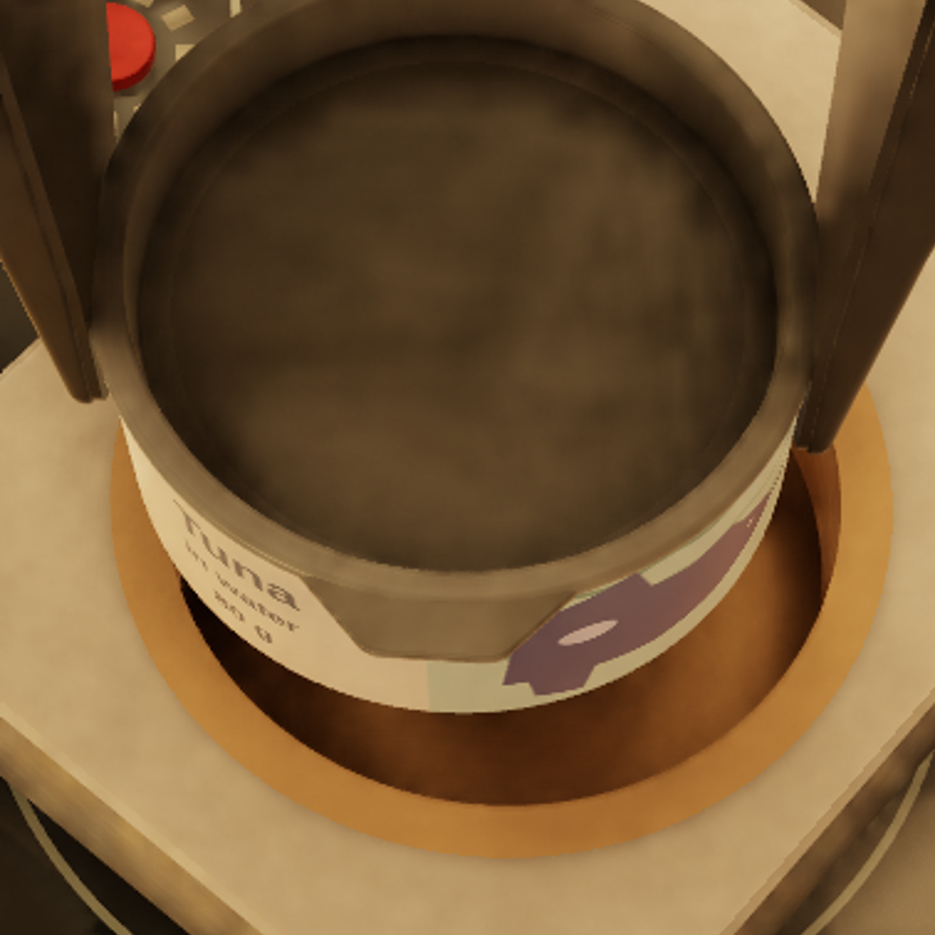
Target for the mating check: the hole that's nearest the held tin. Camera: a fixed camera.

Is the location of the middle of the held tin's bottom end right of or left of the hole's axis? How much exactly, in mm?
left, 4.5 mm

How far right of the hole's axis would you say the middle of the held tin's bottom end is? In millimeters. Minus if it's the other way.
-4.5

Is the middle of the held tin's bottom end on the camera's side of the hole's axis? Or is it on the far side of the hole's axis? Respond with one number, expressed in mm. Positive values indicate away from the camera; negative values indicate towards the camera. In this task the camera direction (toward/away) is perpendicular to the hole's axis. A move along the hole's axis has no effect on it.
4.8

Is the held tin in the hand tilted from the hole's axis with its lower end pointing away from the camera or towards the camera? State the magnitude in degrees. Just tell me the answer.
away, 1 degree

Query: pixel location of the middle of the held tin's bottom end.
(463, 406)

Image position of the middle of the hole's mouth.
(507, 488)

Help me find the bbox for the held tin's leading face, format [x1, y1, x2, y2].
[130, 122, 789, 713]

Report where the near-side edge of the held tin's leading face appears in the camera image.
(458, 713)

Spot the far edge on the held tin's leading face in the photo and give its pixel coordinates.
(468, 121)

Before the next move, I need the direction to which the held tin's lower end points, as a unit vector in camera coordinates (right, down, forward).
[-0.10, 0.32, 0.94]

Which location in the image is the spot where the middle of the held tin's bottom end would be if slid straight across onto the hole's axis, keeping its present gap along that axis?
(508, 451)

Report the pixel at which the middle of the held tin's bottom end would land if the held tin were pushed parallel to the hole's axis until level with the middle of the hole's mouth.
(463, 445)

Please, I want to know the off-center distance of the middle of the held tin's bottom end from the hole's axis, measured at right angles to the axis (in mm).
6.6 mm
